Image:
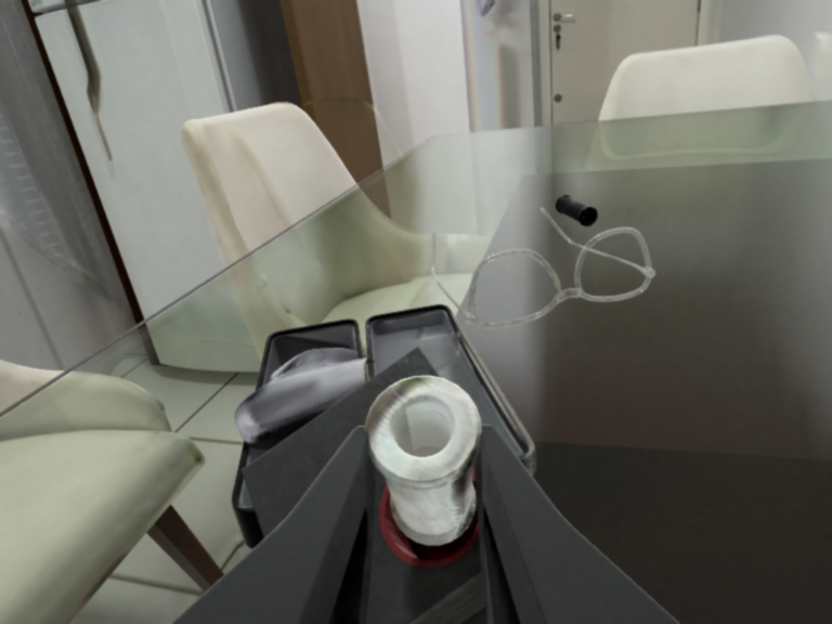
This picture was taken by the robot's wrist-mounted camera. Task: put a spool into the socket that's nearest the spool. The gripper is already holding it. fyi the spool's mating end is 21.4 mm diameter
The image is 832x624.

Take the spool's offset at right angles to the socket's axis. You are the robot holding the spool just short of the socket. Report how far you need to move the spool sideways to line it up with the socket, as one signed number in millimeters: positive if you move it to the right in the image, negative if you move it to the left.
-3 mm

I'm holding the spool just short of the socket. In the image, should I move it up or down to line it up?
up

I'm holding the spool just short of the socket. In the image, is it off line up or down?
down

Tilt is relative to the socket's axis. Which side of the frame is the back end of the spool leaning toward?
Right

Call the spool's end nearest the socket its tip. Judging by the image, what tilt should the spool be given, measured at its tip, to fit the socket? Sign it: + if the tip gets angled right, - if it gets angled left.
15°

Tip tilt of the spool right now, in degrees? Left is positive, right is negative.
+15°
